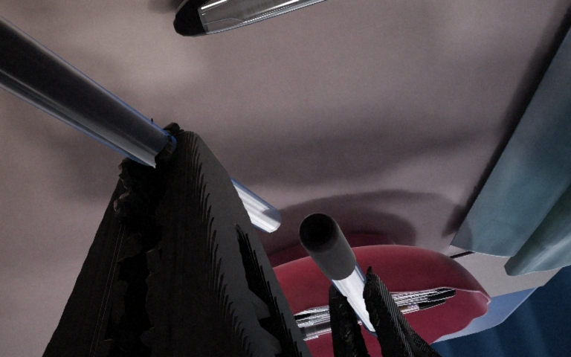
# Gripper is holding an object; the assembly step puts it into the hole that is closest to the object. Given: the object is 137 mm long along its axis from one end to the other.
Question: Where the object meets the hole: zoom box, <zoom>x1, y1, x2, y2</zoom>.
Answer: <zoom>200, 160, 340, 300</zoom>
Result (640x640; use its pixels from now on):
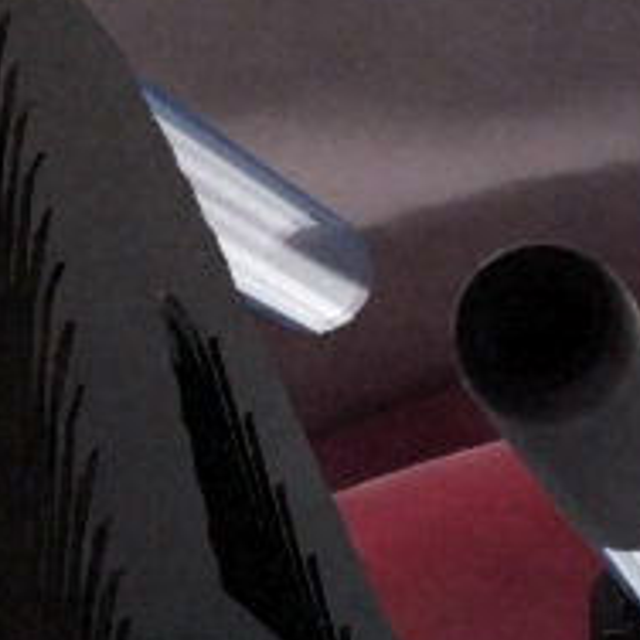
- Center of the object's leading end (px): (315, 273)
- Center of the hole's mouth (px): (534, 320)
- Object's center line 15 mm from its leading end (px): (219, 213)
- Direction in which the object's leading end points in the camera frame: [0.25, 0.23, 0.94]
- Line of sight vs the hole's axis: 24 degrees
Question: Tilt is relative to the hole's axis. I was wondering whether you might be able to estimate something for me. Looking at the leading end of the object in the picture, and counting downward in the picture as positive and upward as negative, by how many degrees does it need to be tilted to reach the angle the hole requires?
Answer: +11°
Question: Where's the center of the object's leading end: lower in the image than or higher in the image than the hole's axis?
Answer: Lower
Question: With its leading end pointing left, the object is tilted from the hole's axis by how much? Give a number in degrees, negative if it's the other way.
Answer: 1
